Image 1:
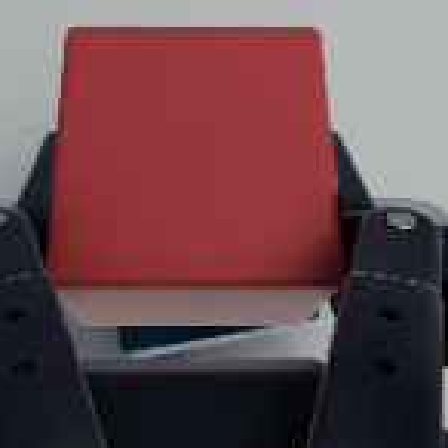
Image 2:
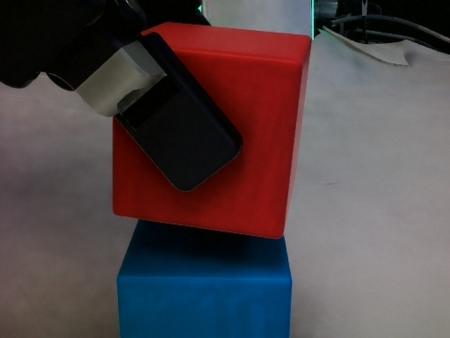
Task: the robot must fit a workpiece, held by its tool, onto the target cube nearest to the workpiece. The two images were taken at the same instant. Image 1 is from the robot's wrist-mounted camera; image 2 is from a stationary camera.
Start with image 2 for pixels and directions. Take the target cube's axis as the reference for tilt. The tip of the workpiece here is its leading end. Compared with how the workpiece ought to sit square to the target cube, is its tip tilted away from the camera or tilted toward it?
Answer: Away from the camera
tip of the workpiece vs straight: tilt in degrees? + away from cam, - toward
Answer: +2°
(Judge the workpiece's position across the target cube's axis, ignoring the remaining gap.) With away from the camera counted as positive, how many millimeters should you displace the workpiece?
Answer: -3 mm
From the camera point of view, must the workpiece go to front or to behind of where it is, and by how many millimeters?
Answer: To front, 3 mm
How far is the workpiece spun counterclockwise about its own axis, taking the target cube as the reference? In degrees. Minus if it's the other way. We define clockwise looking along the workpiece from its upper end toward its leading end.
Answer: -9
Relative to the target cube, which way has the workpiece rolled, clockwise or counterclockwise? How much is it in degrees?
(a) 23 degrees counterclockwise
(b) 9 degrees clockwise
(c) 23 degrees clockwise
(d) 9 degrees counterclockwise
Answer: b
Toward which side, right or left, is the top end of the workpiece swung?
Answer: right
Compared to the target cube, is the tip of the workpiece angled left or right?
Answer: Left.
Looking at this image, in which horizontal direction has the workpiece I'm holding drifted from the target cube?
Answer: To the right.
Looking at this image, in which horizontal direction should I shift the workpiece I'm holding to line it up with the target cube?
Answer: To the left.
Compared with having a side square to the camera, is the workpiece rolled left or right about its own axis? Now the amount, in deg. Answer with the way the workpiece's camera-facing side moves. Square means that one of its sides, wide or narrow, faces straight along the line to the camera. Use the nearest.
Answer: 10 degrees left
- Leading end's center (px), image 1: (192, 217)
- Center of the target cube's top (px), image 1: (204, 232)
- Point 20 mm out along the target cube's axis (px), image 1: (205, 216)
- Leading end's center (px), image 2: (212, 196)
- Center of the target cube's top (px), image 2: (207, 239)
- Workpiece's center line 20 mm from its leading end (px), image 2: (216, 135)
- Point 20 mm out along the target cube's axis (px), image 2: (207, 180)
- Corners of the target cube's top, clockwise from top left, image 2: (141, 208), (280, 210), (292, 279), (114, 276)
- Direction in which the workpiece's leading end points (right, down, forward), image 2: [-0.07, 0.94, 0.35]
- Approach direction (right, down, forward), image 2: [-0.01, 0.95, 0.32]
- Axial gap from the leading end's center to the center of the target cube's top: 14 mm
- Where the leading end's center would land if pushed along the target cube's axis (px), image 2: (212, 235)
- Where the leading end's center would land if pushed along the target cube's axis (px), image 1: (192, 228)
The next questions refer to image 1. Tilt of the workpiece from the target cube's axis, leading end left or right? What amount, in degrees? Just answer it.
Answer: 1 degree left
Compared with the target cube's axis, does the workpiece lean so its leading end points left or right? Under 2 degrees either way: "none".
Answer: none
